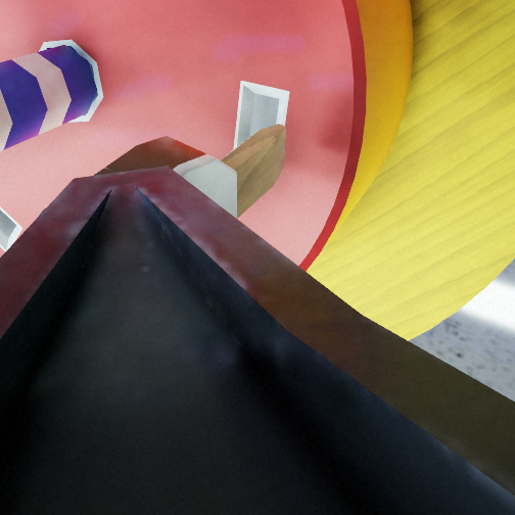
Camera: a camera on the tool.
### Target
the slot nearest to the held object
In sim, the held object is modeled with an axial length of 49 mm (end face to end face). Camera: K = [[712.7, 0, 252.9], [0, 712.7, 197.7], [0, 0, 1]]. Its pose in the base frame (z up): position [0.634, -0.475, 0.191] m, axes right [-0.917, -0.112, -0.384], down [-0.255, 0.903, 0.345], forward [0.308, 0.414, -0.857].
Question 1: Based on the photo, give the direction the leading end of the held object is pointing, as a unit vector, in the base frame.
[-0.21, -0.28, -0.94]

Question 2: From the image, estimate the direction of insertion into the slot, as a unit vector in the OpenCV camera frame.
[0.38, -0.34, 0.86]

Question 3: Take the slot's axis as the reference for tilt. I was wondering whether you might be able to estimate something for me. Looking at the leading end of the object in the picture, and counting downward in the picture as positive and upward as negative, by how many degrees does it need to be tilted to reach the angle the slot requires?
+14°

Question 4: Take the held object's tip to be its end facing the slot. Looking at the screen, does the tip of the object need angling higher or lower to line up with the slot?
Lower

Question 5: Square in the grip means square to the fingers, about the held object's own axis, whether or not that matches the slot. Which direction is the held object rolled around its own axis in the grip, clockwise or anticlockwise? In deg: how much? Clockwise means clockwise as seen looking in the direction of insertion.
clockwise, 2°

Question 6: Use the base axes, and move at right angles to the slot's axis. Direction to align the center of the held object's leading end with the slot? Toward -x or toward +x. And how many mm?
+x, 6 mm

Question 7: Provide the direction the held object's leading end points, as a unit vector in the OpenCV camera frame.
[0.58, -0.52, 0.62]

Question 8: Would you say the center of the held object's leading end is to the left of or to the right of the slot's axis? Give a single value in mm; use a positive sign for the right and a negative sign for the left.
6

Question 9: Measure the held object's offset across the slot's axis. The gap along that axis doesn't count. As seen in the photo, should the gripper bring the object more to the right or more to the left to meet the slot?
It should bring it more to the left.

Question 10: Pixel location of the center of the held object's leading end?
(281, 145)

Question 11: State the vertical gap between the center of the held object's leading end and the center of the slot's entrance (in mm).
6 mm

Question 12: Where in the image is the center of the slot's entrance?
(259, 129)

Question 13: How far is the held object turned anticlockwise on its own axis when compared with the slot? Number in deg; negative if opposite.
-3

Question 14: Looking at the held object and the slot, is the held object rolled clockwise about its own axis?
yes

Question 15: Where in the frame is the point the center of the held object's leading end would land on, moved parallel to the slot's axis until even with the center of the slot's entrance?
(296, 133)

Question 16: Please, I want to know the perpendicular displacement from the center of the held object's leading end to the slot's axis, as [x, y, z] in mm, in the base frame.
[6.0, 0.7, 0.0]
